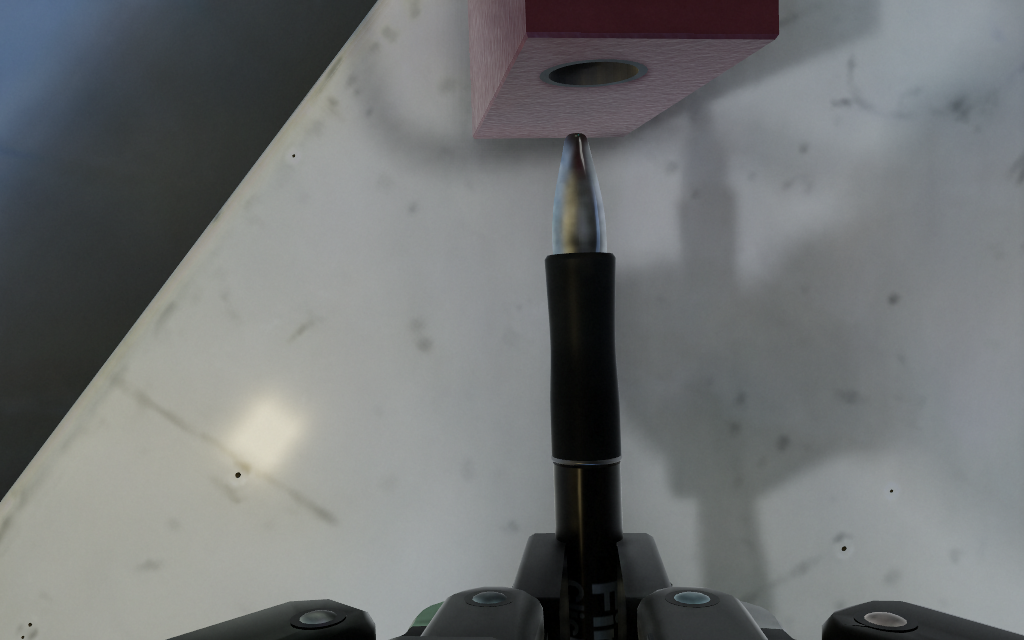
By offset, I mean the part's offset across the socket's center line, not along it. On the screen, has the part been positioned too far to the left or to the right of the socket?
It has been positioned too far to the left.
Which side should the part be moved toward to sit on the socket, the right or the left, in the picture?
right
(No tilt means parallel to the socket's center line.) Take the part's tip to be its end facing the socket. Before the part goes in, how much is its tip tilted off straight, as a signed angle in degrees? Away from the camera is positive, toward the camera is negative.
+3°
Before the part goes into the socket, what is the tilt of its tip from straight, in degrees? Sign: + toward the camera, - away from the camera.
-3°
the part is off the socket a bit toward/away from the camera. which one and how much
away, 4.0 mm
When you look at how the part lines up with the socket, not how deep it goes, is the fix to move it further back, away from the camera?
No
